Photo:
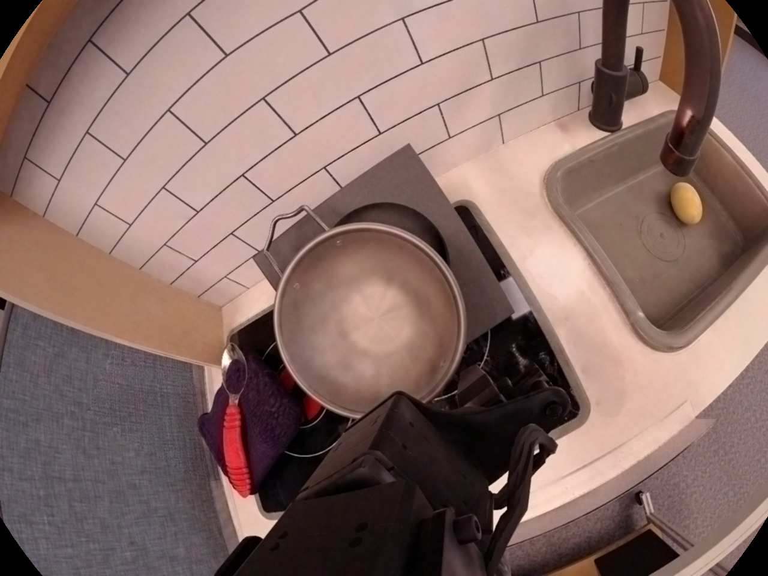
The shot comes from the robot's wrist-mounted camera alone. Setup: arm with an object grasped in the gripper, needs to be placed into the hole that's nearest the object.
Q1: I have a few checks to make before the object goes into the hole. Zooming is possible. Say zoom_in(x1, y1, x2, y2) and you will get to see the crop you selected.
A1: zoom_in(210, 120, 560, 470)
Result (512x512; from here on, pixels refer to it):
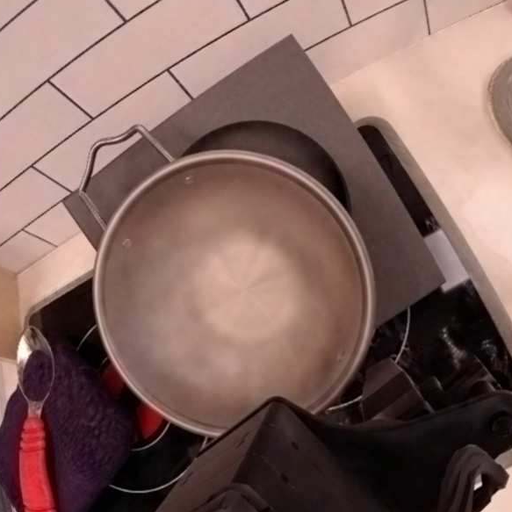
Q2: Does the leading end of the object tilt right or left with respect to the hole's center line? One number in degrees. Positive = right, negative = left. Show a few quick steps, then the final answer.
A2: Leading end at (244, 289)
30 mm back along its center line: (221, 302)
If it were straight, that would be at (239, 318)
The difference has a component of 17.4 px left
At about 3.06 px/mm, that's 17.4 / 3.06 = 5.7 mm
Its rear end leans asin(5.7 / 30) = 11° that way, so its leading end points right
So: +11
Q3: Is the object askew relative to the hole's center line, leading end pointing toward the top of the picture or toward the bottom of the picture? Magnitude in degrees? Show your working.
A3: Leading end at (244, 289)
30 mm back along its center line: (221, 302)
If it were straight, that would be at (239, 318)
The difference has a component of 15.2 px toward the top of the picture
At about 2.85 px/mm, that's 15.2 / 2.85 = 5.3 mm
Its rear end leans asin(5.3 / 30) = 10° that way, so its leading end points toward the bottom of the picture
So: 10° down
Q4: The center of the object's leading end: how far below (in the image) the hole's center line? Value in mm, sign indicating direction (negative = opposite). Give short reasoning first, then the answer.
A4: Leading end at (244, 289), hole at (255, 217)
Gap along the axis ≈ 10.6 mm
Pushed straight in, it lands at (245, 281)
Its miss has a component of 63.4 px toward the bottom of the picture
Scale that way ≈ 2.4 px/mm
Offset = 63.4 / 2.4 = 26.4 mm
So: +26.4
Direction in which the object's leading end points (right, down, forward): [0.22, -0.05, 0.97]
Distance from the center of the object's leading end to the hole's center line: 26.7 mm
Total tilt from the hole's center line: 15°
